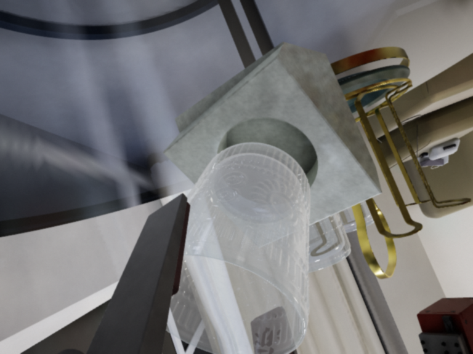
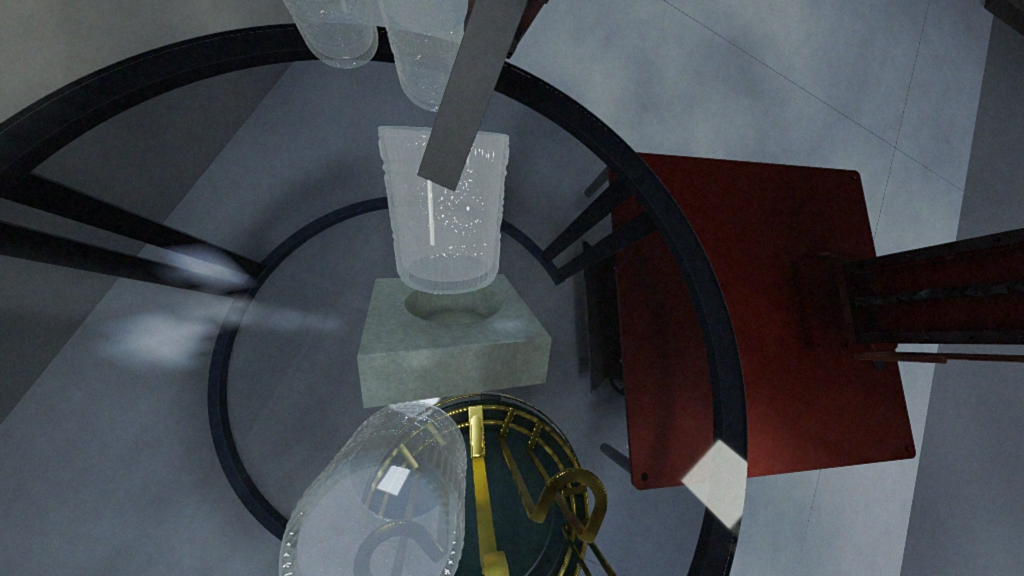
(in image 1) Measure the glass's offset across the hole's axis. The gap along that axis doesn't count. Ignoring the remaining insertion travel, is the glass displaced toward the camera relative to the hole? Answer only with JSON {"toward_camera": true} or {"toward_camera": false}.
{"toward_camera": false}
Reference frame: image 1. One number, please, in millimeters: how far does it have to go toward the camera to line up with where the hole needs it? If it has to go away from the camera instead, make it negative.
+5 mm
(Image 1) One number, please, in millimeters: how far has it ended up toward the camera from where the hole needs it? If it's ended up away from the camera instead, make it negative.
-5 mm
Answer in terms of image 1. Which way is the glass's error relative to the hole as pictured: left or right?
Left
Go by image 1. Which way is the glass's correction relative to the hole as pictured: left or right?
Right
